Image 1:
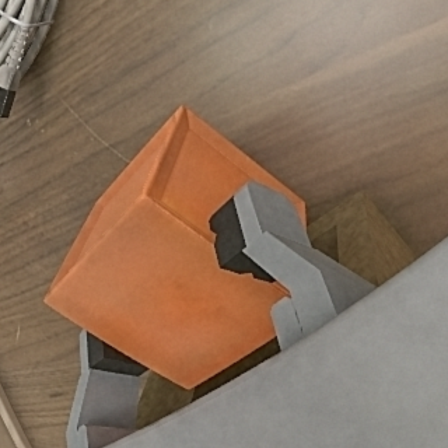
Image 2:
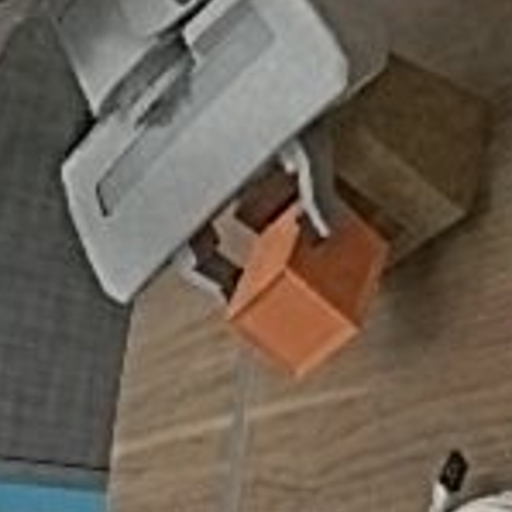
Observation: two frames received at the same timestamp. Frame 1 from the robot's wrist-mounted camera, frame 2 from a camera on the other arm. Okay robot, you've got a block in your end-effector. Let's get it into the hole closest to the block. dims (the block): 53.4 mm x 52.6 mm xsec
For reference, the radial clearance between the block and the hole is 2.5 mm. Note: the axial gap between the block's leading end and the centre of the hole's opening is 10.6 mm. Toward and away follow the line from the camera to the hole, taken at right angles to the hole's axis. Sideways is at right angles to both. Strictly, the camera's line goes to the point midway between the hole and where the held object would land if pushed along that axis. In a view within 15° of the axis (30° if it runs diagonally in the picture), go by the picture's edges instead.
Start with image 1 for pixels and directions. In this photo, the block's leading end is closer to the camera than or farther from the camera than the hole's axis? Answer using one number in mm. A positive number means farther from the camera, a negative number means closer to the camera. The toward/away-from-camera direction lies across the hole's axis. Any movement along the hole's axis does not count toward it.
-2.5
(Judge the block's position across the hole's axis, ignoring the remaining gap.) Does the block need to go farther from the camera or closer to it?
Farther from the camera, by 2.5 mm.
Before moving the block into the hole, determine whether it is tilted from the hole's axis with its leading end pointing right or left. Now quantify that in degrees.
right, 9.1°
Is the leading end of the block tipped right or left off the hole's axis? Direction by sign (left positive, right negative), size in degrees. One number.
-9.1
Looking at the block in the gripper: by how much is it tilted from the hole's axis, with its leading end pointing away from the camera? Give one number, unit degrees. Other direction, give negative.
+0.9
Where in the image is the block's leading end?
(250, 295)
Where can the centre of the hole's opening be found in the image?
(268, 313)
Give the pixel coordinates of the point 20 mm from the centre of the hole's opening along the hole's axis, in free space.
(228, 275)
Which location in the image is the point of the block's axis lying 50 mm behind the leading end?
(124, 207)
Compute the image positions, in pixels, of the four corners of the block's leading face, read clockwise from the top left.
(209, 282), (306, 201), (312, 314), (188, 391)
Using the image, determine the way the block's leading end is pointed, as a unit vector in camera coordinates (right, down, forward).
[0.75, 0.62, 0.24]
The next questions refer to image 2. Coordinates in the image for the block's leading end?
(323, 241)
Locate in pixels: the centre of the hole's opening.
(333, 223)
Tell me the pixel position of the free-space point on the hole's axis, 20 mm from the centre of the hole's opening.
(321, 258)
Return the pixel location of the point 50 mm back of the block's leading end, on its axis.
(292, 320)
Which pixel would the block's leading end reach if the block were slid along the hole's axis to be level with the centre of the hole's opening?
(329, 222)
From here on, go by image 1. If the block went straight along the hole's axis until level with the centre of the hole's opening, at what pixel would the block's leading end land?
(270, 315)
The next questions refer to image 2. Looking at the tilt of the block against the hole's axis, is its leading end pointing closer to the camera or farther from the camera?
farther
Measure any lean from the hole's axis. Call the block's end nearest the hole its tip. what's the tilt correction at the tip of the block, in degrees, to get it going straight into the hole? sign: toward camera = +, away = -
+8.9°
